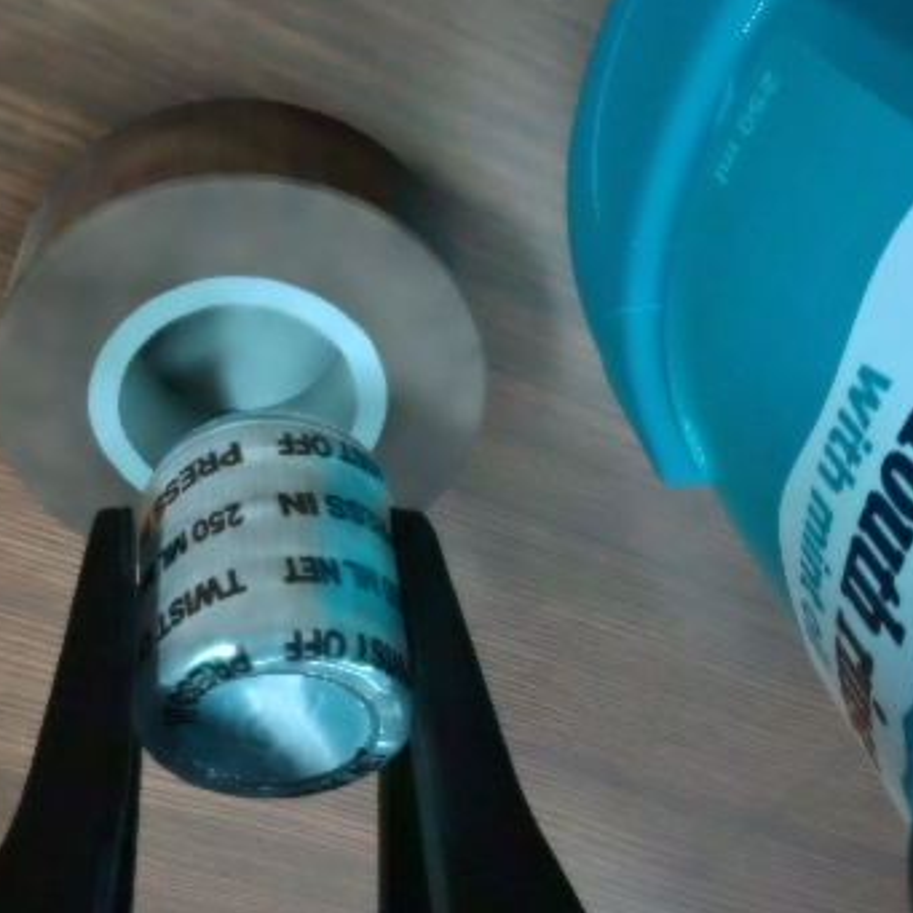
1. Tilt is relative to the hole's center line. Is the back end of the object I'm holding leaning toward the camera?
No.
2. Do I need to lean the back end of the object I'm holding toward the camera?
Yes.
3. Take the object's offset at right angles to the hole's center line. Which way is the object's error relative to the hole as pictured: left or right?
Right
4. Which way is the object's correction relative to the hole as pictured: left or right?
Left
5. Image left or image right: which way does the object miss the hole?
Image right
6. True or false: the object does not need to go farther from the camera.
True
